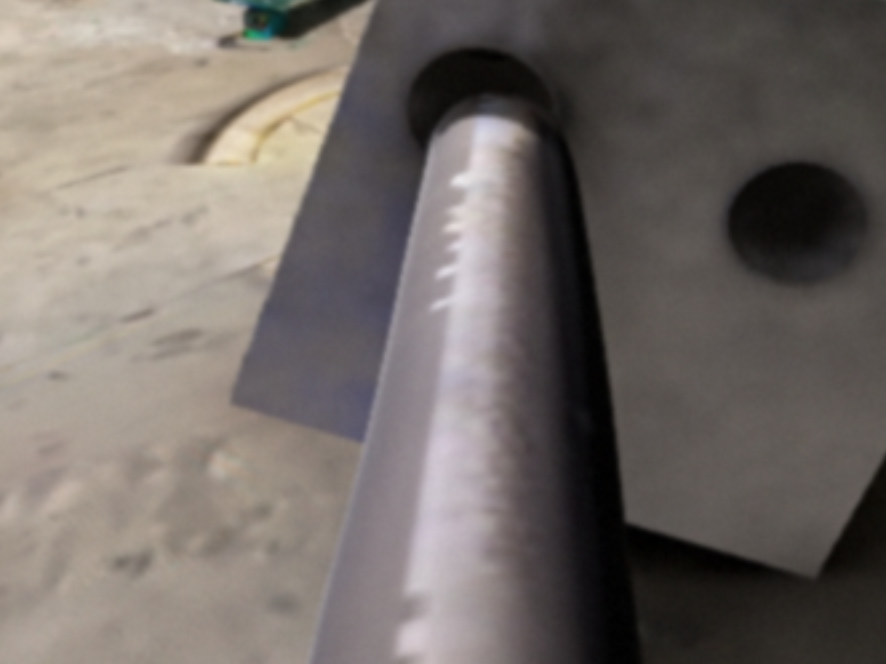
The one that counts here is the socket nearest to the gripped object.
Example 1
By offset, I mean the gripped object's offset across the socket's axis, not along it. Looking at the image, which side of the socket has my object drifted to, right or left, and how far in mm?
Right, 3 mm
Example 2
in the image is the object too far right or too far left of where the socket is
too far right
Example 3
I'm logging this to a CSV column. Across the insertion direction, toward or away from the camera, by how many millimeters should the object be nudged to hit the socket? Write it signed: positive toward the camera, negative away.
5
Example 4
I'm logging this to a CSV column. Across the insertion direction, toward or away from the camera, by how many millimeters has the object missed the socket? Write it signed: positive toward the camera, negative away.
-5
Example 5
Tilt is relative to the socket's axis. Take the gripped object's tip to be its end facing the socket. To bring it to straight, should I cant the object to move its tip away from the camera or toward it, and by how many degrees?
Tip toward the camera, 6°
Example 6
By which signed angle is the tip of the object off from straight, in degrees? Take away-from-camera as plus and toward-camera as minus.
+6°
